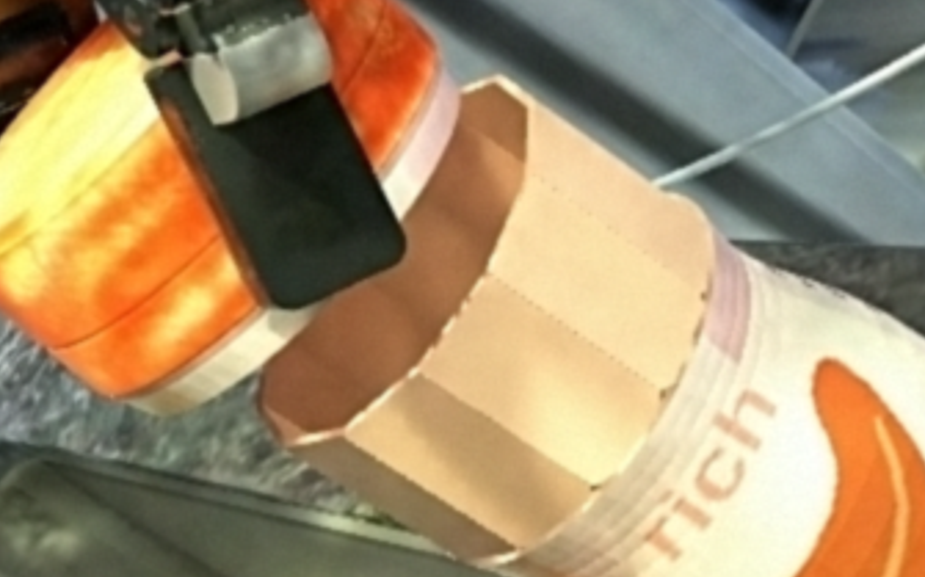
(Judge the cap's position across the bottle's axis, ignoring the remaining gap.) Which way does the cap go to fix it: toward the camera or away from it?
Toward the camera, 1.9 mm.
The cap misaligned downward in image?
Yes
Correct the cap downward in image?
No
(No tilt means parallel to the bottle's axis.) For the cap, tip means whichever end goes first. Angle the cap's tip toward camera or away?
away
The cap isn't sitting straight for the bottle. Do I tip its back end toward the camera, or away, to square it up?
Toward
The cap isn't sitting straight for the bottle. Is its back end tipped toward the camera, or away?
Away
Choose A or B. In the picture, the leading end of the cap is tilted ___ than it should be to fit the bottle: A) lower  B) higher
A
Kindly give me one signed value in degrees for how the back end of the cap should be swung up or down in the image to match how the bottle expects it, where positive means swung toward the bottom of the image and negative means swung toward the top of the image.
+9°
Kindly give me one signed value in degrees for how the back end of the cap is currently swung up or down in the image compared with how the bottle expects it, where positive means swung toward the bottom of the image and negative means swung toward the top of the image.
-9°
